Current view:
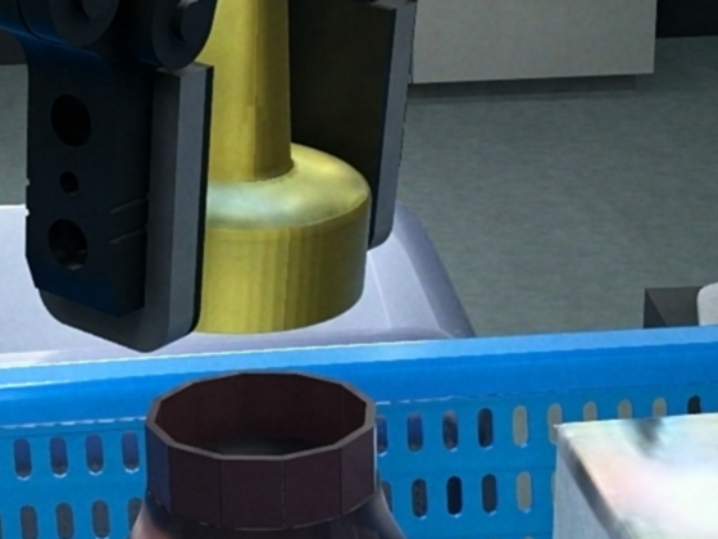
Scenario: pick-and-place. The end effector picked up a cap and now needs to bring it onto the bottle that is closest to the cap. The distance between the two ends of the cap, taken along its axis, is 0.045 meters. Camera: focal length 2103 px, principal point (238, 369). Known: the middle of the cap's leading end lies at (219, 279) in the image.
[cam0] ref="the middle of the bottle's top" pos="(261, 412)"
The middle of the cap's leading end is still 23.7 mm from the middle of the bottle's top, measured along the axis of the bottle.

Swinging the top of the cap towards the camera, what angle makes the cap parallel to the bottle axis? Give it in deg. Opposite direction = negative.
-2.0
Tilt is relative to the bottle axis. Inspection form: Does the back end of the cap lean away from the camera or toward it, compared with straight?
The back end leans 2.0° toward the camera.
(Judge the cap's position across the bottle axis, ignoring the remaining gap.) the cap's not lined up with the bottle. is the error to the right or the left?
to the left
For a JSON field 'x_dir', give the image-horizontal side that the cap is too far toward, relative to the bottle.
left
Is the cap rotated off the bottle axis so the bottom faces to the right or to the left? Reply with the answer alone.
left
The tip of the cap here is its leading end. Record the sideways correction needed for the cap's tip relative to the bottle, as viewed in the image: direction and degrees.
Right, 4.7°
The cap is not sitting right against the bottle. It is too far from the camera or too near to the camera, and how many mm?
Too near to the camera, by 8.0 mm.
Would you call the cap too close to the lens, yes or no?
Yes
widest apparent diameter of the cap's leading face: 289 px
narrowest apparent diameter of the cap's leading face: 106 px
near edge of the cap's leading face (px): (219, 335)
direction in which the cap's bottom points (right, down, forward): [-0.05, 0.91, 0.40]
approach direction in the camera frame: [0.03, 0.93, 0.37]
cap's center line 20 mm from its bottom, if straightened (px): (215, 139)
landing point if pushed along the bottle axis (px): (224, 435)
